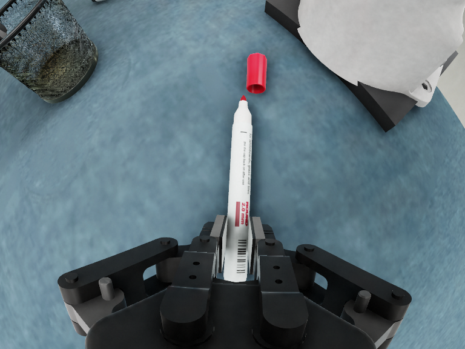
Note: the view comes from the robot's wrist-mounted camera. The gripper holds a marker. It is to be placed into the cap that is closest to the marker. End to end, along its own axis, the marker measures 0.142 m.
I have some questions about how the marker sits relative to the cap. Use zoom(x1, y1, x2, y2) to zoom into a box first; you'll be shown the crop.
zoom(200, 50, 300, 150)
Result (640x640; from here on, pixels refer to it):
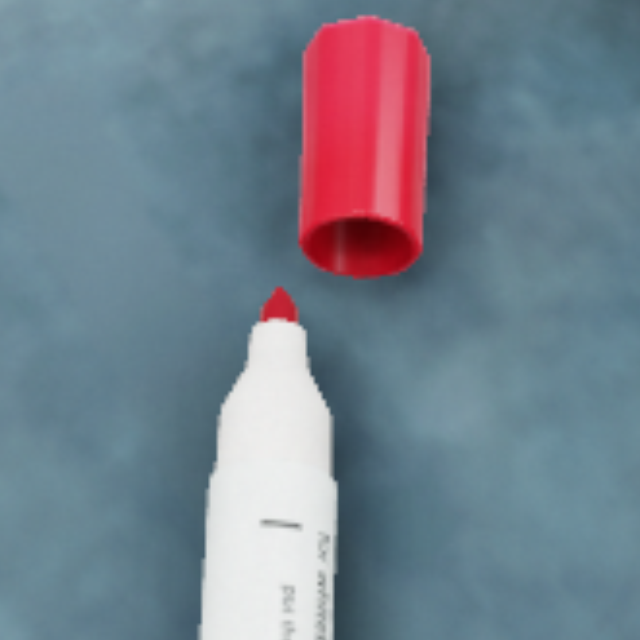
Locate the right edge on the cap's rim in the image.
(414, 251)
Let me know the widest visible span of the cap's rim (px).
107
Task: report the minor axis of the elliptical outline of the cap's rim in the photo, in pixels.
57
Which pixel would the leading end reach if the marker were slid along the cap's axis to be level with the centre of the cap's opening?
(284, 233)
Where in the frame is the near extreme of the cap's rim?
(363, 218)
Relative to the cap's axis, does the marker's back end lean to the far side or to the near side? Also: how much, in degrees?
1° to the near side
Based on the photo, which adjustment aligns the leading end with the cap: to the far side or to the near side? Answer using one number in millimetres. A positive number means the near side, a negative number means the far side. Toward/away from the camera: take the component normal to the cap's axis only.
-2.2
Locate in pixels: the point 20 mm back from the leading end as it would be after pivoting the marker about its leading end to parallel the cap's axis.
(270, 438)
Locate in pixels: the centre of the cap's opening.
(360, 247)
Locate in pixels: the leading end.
(280, 291)
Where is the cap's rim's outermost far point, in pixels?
(357, 275)
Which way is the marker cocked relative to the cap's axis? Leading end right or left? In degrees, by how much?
1° left
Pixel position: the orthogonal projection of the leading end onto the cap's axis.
(358, 305)
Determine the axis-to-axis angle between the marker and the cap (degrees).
2
